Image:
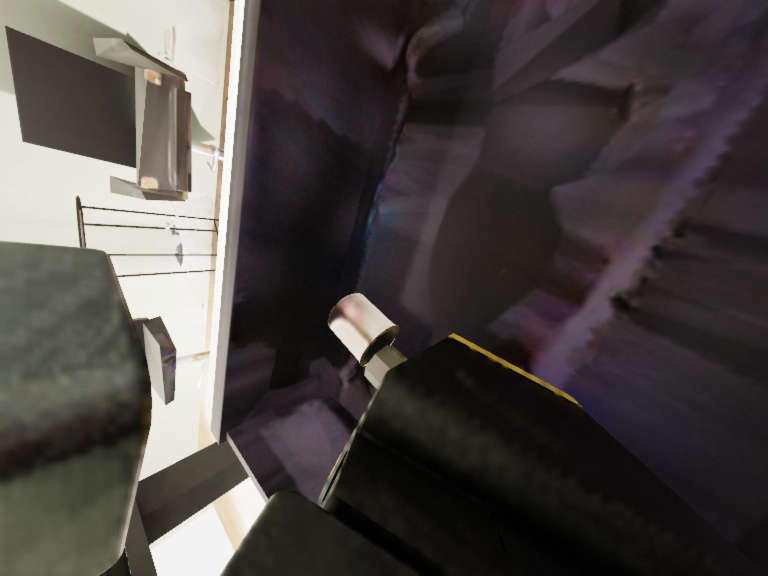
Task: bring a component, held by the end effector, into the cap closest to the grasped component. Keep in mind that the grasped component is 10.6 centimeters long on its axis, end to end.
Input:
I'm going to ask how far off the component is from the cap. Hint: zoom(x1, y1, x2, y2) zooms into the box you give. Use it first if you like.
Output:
zoom(310, 320, 410, 420)
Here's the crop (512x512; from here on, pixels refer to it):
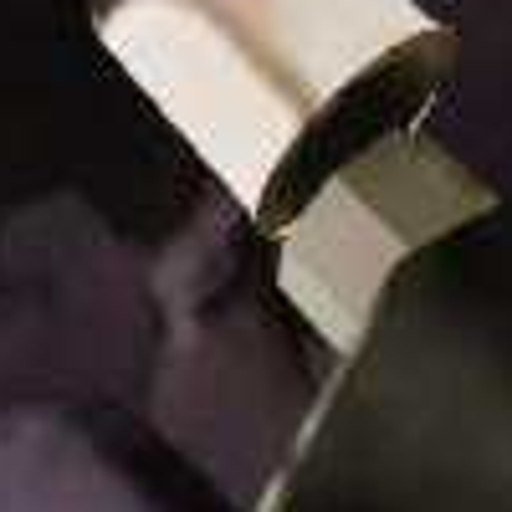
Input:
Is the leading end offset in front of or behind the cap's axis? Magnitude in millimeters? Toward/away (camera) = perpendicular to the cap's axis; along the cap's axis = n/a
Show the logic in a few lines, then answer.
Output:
Leading end at (352,206), cap at (360,132)
Gap along the axis ≈ 3.5 mm
Pushed straight in, it lands at (325,176)
Its miss has a component of 5.7 px away from the viewer
Scale that way ≈ 3.61 px/mm
Offset = 5.7 / 3.61 = 1.6 mm
Answer: behind, 1.6 mm
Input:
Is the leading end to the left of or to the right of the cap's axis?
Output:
left
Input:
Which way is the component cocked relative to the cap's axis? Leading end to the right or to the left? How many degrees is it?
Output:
left, 2°
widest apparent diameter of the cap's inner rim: 224 px
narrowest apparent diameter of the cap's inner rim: 69 px
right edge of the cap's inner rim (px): (438,53)
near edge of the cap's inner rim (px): (336,103)
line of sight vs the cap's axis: 72°
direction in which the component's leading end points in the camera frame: [-0.68, -0.52, 0.51]
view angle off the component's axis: 69°
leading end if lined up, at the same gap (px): (389,161)
